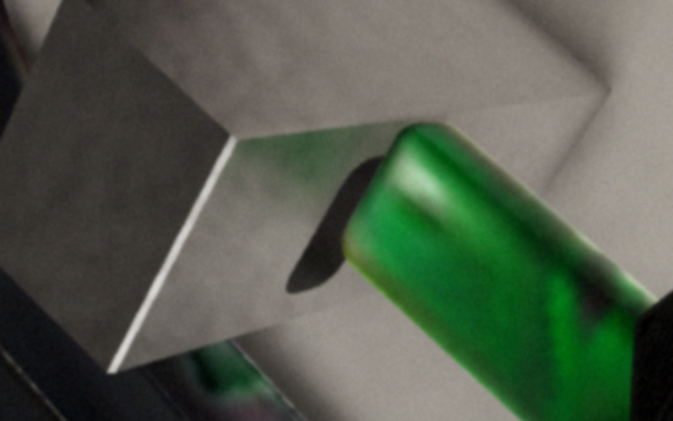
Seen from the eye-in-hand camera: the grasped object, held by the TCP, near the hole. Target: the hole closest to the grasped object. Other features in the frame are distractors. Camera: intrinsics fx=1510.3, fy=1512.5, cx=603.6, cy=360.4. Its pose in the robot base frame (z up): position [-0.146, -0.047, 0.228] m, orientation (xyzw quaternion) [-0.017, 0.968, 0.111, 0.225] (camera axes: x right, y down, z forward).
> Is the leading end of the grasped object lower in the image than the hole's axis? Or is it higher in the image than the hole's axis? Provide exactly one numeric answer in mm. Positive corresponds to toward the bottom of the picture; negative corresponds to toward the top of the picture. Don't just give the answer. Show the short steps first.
Leading end at x=383, y=179, hole at x=343, y=225
Gap along the axis ≈ 1.7 mm
Pushed straight in, it lands at x=374, y=170
Its miss has a component of 61.3 px toward the top of the picture
Scale that way ≈ 7.48 px/mm
Offset = 61.3 / 7.48 = 8.2 mm
=> -8.2

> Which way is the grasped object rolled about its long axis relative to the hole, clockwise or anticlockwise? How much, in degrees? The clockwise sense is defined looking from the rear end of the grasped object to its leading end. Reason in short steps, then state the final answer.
Across its leading end, its midline runs from x=349, y=240 to x=419, y=114
Matched to the hole, that would run from x=348, y=240 to x=420, y=114
So it's rolled about 1° anticlockwise
=> anticlockwise, 1°

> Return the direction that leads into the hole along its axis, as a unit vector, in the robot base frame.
[0.80, -0.60, 0.00]

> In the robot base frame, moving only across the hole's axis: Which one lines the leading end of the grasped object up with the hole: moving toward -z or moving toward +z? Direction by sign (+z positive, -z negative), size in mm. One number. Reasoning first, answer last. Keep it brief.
Move toward the bottom of the picture ≈ 8.2 mm, along [0.53, 0.70, 0.48]
Move further from the camera ≈ 4.5 mm, along [0.29, 0.38, -0.88]
z: 8.2 × 0.48 + 4.5 × -0.88 = 0.0 mm
=> 0.0

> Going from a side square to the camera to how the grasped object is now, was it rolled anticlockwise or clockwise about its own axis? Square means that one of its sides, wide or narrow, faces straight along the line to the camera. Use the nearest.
anticlockwise

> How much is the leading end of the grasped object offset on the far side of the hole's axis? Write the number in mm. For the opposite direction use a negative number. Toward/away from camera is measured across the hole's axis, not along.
-4.5

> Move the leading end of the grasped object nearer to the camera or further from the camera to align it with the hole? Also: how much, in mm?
further, 4.5 mm

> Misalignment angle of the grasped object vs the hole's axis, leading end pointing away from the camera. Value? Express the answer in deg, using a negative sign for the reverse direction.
+2

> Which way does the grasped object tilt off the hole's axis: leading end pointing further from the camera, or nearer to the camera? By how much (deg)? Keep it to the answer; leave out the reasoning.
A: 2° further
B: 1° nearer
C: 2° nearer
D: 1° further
A

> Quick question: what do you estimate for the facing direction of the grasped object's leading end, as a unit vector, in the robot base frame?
[0.81, -0.59, -0.04]
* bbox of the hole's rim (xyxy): [287, 154, 399, 293]
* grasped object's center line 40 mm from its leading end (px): x=600, y=376
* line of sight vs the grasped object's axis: 65°
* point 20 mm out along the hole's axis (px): x=447, y=320
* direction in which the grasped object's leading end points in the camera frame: [-0.72, -0.65, 0.25]
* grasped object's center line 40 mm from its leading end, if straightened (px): x=603, y=377
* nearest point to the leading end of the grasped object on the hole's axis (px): x=351, y=233
